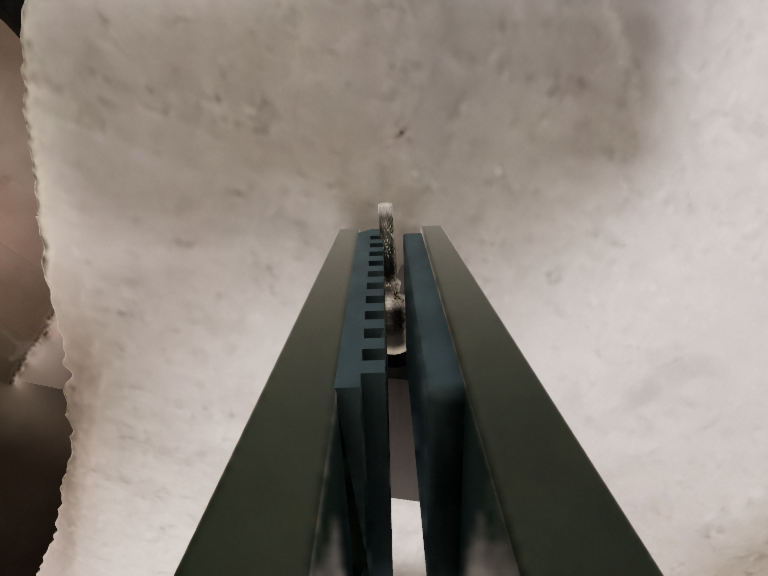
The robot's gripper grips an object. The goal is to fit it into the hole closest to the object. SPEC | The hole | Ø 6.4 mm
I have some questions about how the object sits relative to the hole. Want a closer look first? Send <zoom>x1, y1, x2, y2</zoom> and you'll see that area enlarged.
<zoom>290, 180, 570, 460</zoom>
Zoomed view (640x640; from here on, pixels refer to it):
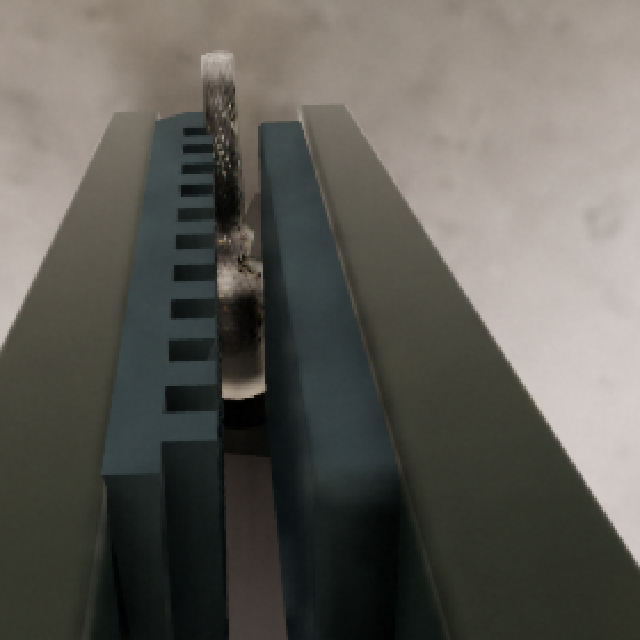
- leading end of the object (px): [238, 387]
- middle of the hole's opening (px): [236, 408]
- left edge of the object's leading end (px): [202, 388]
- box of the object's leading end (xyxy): [202, 367, 273, 407]
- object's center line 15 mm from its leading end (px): [227, 213]
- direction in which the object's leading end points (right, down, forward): [0.06, 0.89, 0.45]
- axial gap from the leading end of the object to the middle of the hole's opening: 4 mm
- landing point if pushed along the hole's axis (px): [238, 427]
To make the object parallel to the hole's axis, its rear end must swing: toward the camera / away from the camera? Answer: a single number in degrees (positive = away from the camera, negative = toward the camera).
4.9
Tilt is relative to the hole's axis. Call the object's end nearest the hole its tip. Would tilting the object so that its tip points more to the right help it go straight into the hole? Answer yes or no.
no
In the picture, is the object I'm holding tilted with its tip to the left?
No
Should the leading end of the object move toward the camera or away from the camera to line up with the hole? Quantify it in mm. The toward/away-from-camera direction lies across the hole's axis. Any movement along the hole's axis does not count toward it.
3 mm away
